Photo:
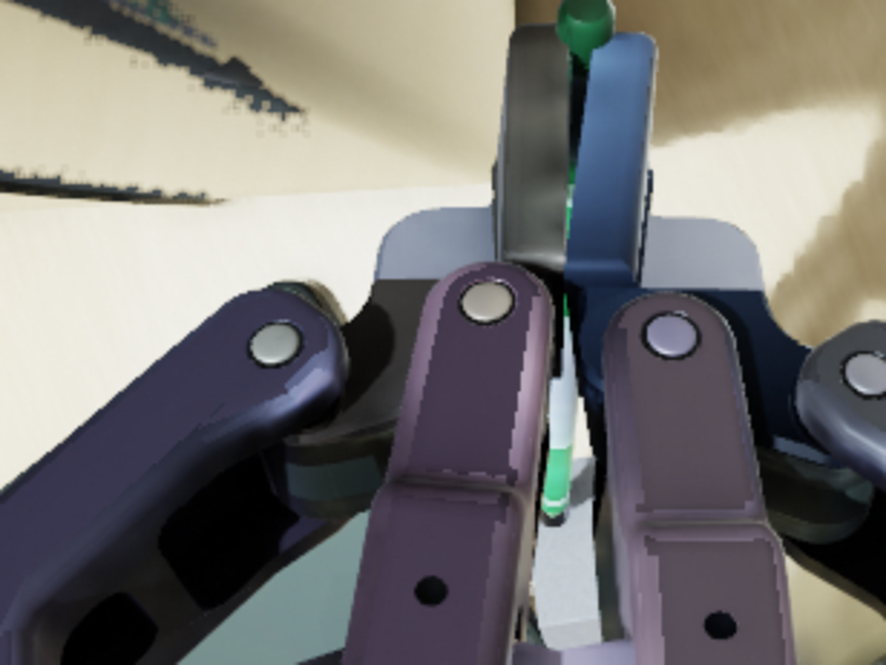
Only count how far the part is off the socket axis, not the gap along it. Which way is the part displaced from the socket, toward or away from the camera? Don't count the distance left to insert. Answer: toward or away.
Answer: toward
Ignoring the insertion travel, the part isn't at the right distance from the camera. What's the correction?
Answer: Move it farther from the camera.
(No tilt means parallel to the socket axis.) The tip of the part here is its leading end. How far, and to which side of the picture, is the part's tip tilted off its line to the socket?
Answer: 6° to the left
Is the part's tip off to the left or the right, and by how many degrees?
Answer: The left, 6°
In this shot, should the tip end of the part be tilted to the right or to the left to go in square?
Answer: It should be tilted to the right.
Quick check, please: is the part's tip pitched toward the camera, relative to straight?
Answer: No
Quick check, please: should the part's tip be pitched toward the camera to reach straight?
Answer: Yes
